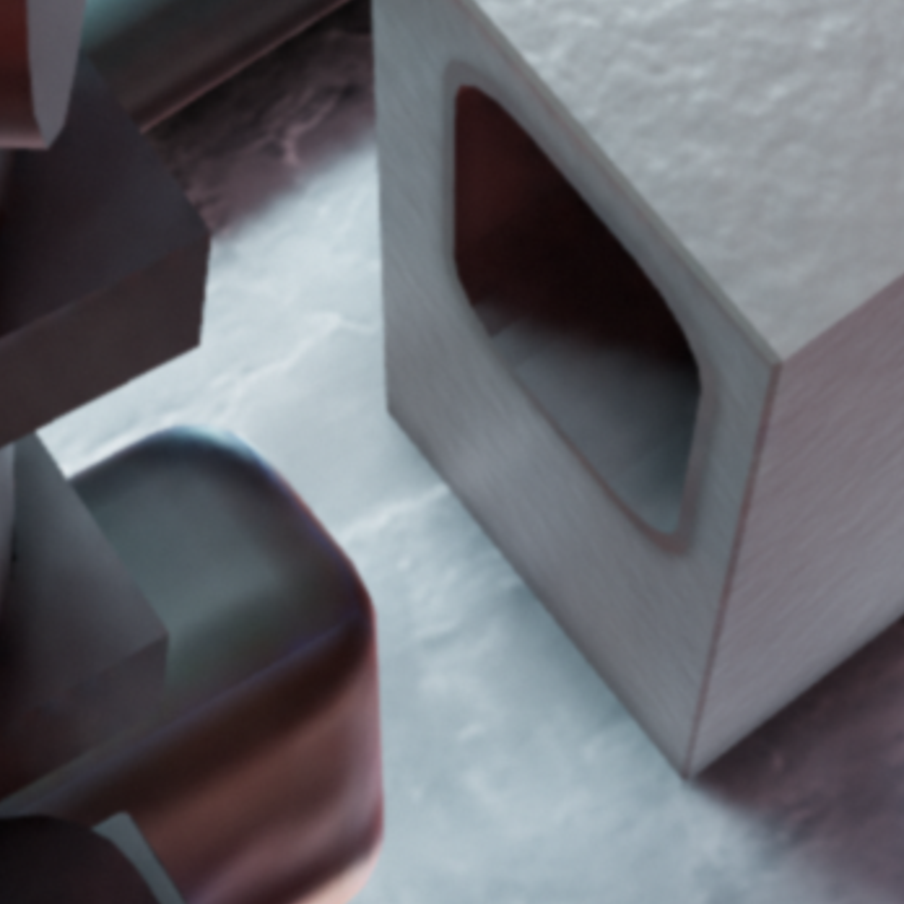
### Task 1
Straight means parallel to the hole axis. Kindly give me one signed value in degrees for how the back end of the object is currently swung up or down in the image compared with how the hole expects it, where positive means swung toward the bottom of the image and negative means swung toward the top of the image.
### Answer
-6°
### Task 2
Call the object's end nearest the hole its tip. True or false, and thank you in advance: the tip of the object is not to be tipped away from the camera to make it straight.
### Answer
True
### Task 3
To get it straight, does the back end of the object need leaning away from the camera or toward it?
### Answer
Away from the camera
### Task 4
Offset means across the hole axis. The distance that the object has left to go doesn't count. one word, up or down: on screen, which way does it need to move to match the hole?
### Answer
up
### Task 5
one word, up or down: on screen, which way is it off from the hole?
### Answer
down
